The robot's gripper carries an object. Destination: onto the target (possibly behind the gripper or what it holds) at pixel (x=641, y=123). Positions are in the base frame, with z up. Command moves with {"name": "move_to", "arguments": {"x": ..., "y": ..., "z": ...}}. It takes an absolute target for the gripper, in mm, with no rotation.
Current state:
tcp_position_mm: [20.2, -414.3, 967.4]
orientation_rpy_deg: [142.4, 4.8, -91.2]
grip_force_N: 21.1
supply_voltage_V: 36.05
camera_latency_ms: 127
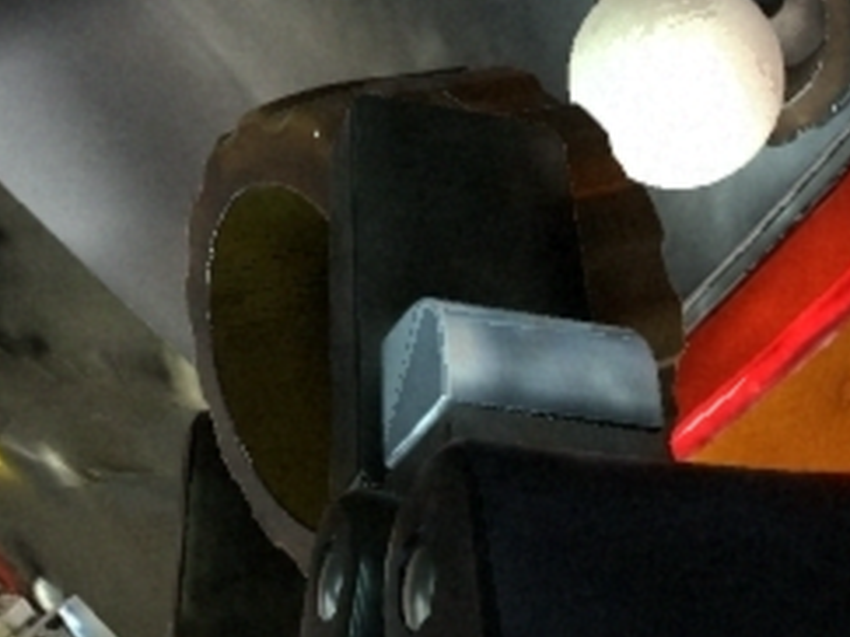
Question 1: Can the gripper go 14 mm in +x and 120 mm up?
{"name": "move_to", "arguments": {"x": 34.2, "y": -414.3, "z": 1087.4}}
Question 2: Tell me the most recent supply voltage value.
36.05 V
